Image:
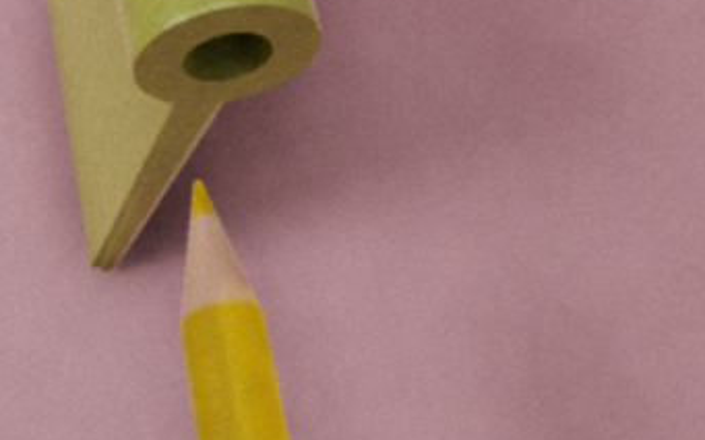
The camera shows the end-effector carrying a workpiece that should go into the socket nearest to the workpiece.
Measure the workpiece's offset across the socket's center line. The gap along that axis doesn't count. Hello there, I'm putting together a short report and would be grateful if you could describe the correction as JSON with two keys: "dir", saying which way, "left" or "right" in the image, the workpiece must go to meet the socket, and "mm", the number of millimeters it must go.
{"dir": "right", "mm": 5.1}

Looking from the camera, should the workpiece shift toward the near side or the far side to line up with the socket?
Near side

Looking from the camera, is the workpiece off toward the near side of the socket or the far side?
Far side

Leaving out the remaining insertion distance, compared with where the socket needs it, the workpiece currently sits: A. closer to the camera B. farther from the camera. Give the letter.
B

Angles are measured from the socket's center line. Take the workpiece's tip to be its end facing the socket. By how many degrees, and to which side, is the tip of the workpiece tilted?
2° to the right

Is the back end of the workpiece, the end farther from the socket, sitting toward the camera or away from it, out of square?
Toward the camera

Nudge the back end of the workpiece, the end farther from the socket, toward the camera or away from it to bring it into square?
Away from it
